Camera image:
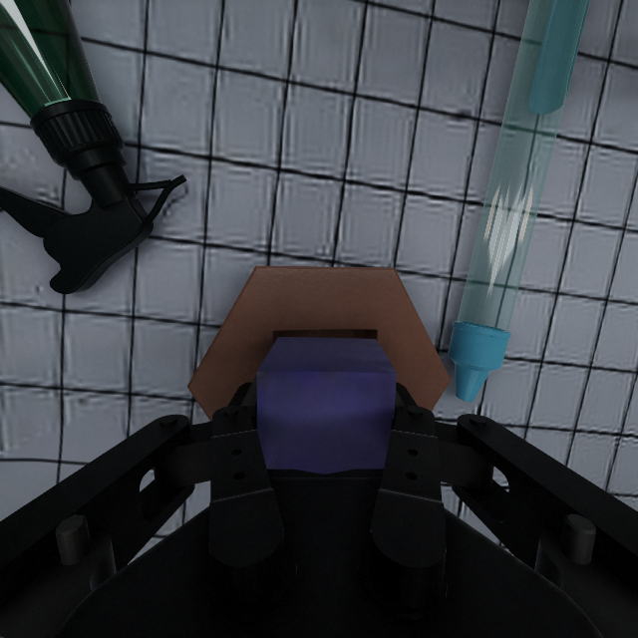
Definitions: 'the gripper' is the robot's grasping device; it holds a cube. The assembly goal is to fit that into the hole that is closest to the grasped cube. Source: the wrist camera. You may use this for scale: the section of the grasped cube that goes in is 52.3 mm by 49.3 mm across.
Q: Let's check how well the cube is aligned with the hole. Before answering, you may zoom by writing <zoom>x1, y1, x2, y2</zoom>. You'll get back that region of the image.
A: <zoom>210, 270, 430, 490</zoom>
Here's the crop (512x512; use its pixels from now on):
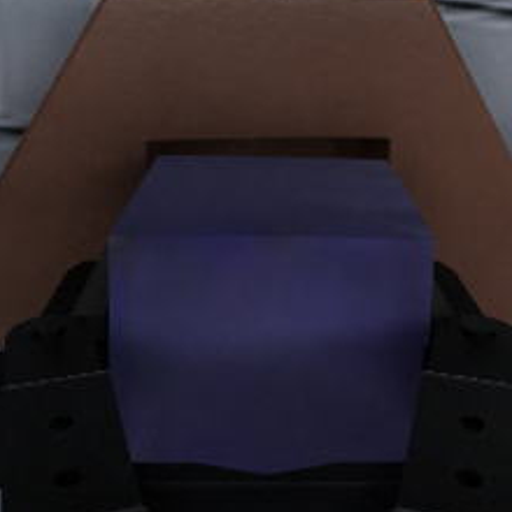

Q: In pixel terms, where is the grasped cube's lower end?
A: [269, 269]

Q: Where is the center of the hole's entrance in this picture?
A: [267, 263]

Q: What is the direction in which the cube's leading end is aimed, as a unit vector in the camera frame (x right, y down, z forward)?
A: [0.00, -0.19, 0.98]

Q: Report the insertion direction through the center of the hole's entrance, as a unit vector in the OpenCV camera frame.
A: [-0.11, -0.15, 0.98]

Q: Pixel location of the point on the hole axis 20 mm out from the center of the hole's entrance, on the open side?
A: [280, 297]

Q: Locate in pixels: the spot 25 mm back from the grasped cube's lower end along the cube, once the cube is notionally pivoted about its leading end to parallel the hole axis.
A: [286, 315]

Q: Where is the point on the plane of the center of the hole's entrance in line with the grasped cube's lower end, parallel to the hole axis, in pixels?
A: [267, 263]

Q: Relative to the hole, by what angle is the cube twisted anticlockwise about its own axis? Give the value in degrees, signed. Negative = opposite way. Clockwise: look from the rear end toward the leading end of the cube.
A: 0

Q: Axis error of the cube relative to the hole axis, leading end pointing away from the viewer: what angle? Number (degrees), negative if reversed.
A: 0

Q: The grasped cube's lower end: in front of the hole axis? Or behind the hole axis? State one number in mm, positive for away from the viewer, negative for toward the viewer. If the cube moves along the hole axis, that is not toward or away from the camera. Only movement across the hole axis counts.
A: -0.1

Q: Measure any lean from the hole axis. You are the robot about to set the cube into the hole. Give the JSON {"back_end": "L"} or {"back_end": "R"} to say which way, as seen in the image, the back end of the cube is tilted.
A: {"back_end": "L"}

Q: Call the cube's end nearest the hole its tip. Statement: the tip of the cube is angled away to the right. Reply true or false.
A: true
